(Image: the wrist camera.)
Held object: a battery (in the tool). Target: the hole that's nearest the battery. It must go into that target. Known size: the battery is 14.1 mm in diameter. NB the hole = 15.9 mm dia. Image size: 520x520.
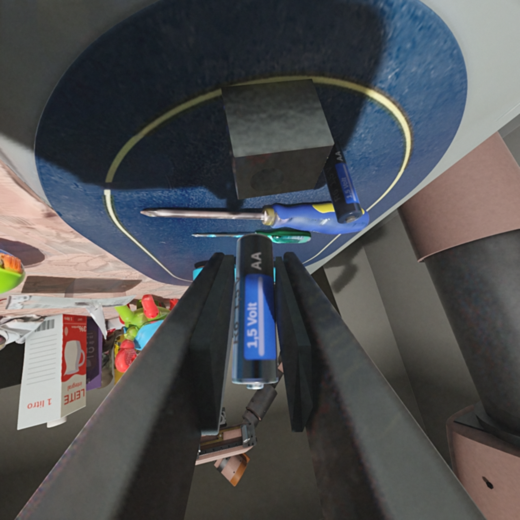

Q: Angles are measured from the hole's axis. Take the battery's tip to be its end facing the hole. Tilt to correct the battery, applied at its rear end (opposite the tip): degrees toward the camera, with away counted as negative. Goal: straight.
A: -10°

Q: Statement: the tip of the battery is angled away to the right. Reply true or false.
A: true

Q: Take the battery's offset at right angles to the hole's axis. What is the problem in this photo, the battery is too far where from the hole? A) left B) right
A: A

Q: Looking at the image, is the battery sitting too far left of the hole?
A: Yes

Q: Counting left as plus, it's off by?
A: 10.5 mm

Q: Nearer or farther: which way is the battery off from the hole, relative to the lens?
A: Nearer

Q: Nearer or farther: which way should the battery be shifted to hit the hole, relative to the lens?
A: Farther

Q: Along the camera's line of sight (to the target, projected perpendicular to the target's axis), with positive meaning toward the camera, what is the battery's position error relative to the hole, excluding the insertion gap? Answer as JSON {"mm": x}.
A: {"mm": 5.2}
